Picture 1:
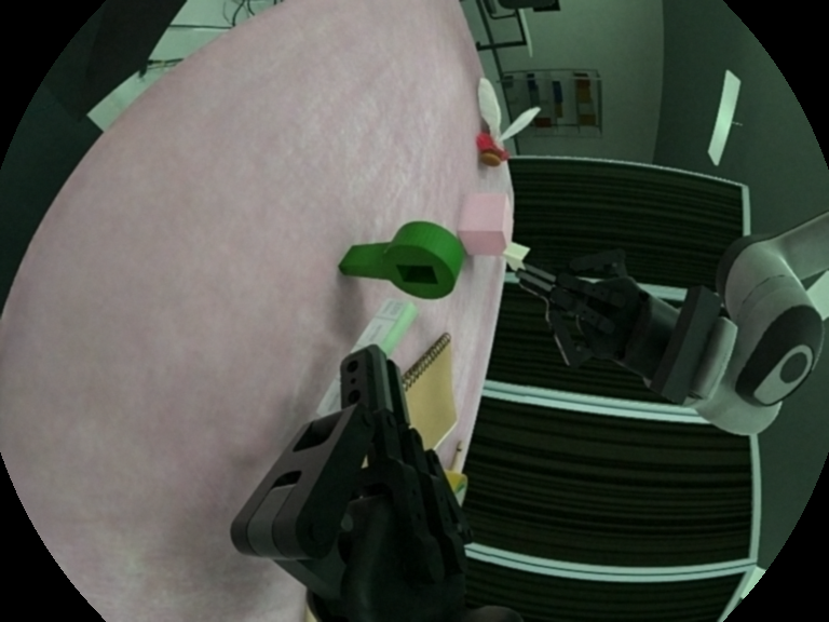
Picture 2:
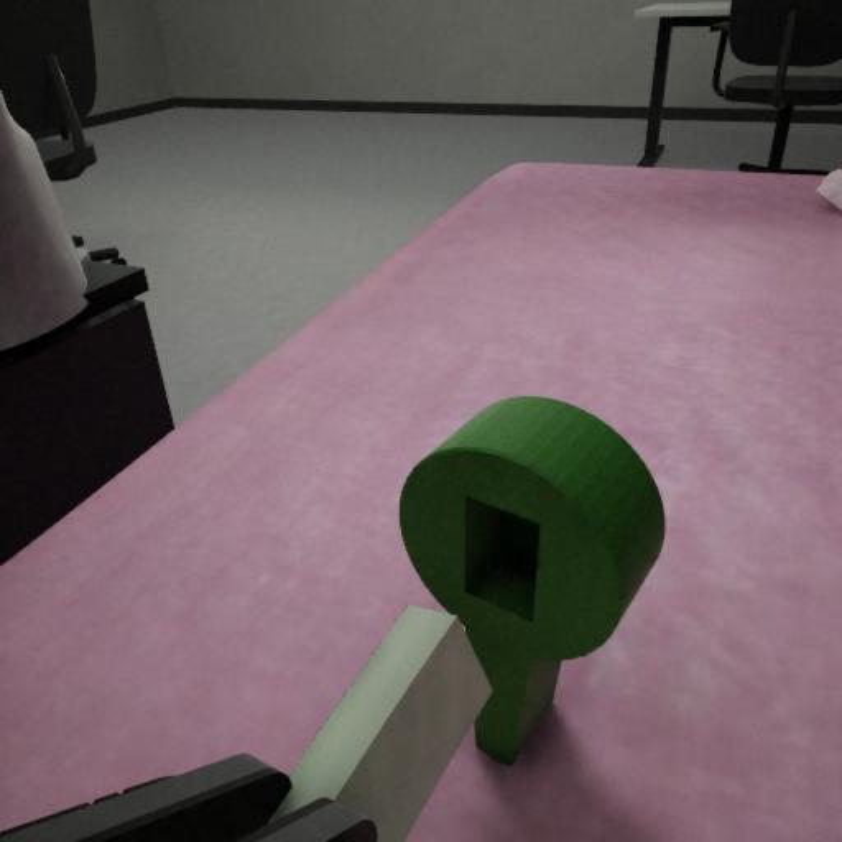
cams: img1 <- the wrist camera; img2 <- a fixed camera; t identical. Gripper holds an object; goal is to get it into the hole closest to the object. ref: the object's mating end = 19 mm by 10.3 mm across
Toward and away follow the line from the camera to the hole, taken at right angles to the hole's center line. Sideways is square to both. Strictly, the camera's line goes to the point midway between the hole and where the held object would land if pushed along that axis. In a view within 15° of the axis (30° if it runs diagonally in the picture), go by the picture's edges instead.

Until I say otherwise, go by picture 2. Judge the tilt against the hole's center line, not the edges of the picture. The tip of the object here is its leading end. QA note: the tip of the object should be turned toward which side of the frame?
Right
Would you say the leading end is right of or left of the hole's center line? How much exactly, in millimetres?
right, 3.3 mm
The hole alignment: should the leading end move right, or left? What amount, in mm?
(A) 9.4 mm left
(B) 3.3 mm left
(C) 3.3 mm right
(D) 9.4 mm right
B
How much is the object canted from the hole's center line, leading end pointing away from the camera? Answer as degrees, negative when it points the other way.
-8
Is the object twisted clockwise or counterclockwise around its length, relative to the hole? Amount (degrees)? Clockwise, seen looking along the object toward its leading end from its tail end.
counterclockwise, 15 degrees
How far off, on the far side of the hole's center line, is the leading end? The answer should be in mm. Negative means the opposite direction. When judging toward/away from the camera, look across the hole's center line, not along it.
+0.4
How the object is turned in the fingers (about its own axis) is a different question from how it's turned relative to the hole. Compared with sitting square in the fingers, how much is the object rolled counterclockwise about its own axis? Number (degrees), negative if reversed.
+6
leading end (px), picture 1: (402, 304)
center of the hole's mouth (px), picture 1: (417, 274)
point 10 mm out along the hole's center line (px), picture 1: (411, 286)
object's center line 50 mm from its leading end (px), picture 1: (355, 379)
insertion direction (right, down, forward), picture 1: [0.34, -0.78, 0.52]
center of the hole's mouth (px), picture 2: (499, 560)
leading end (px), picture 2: (450, 648)
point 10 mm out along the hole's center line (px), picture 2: (471, 592)
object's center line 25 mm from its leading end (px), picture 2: (369, 786)
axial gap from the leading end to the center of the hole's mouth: 21.3 mm
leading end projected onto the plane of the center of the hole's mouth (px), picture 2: (512, 573)
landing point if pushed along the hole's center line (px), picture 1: (415, 277)
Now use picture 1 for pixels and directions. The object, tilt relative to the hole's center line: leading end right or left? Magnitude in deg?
right, 7 degrees
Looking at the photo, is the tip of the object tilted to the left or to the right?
To the right.
